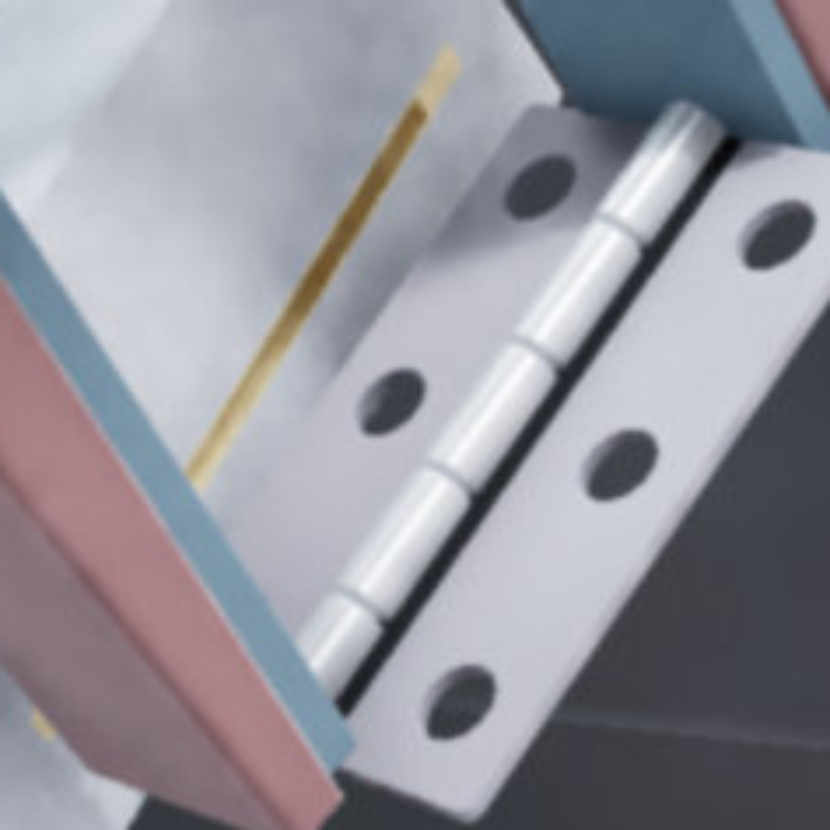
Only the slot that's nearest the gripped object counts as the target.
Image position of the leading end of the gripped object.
[333, 390]

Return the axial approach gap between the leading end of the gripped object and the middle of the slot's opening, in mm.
7

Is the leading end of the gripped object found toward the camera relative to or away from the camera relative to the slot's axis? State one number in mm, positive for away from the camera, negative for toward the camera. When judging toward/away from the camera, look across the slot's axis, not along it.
0

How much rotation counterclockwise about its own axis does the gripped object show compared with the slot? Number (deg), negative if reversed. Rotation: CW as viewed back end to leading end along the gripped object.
4

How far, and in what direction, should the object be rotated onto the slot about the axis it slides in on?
4 degrees clockwise

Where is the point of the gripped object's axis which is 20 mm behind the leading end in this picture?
[543, 448]

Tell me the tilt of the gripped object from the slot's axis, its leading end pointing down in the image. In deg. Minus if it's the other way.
-8

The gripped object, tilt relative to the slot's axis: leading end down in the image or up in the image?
Up

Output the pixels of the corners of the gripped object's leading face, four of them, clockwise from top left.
[530, 100], [539, 111], [130, 692], [119, 682]

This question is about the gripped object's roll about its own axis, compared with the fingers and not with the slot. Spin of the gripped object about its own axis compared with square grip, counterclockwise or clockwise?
Counterclockwise

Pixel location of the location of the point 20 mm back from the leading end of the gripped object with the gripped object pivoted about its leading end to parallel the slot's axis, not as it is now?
[576, 406]

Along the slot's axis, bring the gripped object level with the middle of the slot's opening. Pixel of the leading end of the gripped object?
[260, 386]

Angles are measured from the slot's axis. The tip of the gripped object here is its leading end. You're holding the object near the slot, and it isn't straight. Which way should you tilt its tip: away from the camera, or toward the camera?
toward

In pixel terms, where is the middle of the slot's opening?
[256, 377]
